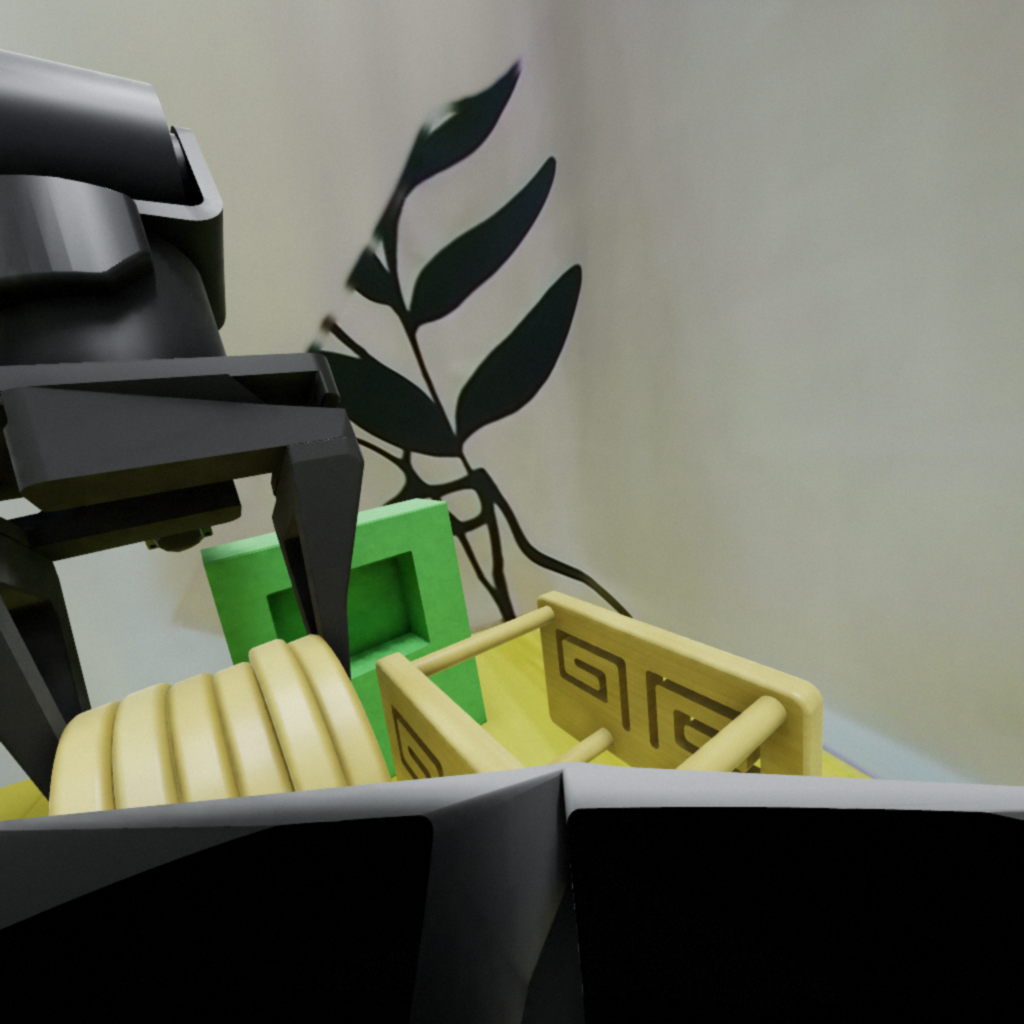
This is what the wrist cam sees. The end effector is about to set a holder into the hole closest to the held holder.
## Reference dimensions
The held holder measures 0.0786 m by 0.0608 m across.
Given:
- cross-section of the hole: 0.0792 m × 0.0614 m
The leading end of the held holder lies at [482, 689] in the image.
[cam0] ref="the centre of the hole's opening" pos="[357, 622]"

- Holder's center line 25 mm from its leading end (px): [519, 718]
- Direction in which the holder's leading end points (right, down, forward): [-0.58, -0.09, 0.81]
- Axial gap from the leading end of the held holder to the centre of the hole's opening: 105 mm
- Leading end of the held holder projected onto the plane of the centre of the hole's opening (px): [387, 620]
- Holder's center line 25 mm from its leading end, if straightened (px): [519, 716]
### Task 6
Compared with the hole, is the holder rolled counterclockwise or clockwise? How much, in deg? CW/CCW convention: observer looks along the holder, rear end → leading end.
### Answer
1.8° clockwise
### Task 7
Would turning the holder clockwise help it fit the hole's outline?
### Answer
No.
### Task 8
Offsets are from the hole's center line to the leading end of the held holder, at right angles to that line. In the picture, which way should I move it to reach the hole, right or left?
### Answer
left
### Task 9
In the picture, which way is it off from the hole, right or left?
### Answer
right
